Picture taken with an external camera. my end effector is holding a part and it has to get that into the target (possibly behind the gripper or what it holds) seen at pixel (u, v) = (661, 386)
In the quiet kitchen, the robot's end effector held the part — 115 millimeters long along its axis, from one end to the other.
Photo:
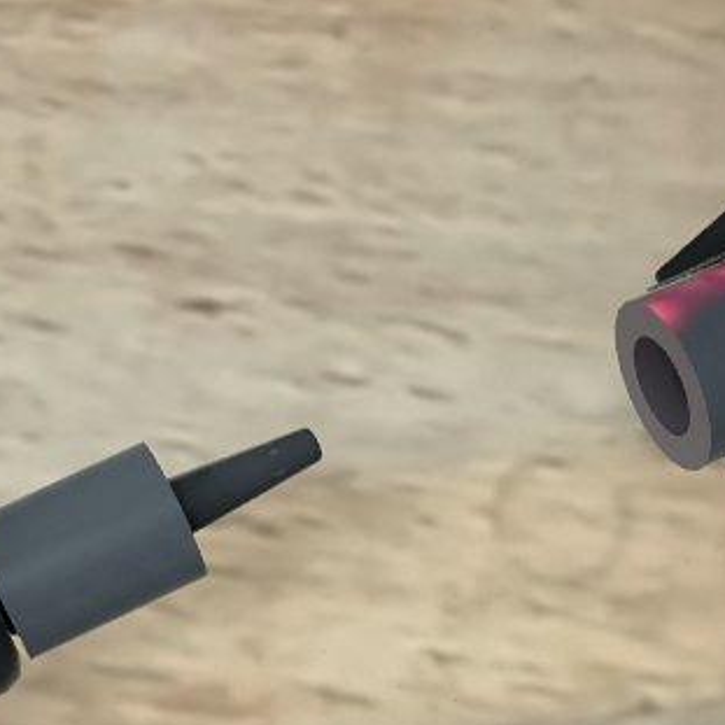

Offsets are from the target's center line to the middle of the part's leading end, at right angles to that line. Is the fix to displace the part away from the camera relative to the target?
Yes
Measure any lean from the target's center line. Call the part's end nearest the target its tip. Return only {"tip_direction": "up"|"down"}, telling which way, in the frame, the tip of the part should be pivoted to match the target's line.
{"tip_direction": "down"}
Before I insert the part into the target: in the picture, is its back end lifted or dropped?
Dropped
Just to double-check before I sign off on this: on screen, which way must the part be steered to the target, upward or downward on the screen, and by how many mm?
Downward, 6.7 mm
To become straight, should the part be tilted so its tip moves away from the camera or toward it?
It should be tilted so its tip moves away from the camera.
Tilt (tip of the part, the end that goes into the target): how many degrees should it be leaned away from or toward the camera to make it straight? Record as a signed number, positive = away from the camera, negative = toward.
3.9°
